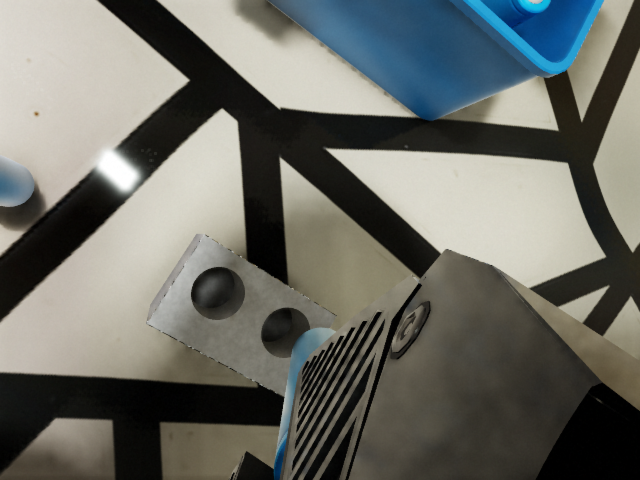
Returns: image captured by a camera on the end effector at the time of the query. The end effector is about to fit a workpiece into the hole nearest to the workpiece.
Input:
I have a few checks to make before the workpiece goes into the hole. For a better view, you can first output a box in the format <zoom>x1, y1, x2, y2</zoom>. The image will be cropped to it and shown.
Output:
<zoom>240, 270, 400, 430</zoom>
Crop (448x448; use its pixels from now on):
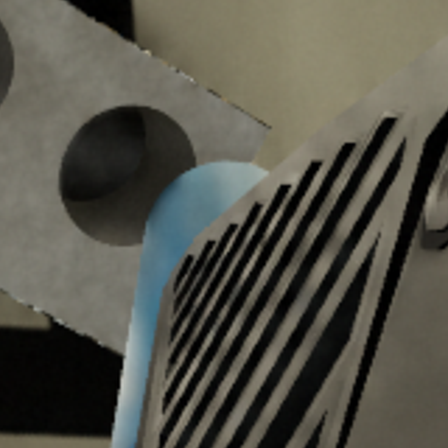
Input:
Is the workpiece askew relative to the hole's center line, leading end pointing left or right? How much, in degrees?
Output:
right, 18°
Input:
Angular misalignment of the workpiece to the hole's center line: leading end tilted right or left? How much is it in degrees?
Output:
right, 18°
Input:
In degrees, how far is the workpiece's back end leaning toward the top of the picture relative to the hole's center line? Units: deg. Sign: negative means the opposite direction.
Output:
-2
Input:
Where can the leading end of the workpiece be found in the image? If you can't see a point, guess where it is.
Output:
(226, 241)
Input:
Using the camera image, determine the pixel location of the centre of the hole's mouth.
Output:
(129, 175)
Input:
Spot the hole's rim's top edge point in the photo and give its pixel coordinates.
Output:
(129, 105)
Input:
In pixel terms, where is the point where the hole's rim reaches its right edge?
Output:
(196, 170)
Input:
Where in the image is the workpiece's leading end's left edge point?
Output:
(144, 240)
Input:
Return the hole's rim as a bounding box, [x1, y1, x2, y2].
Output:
[59, 105, 196, 246]
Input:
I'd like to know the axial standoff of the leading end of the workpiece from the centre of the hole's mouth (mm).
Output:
35 mm
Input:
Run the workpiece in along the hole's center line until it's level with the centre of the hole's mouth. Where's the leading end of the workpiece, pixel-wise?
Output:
(144, 175)
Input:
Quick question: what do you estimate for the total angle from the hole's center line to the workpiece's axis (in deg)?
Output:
18°
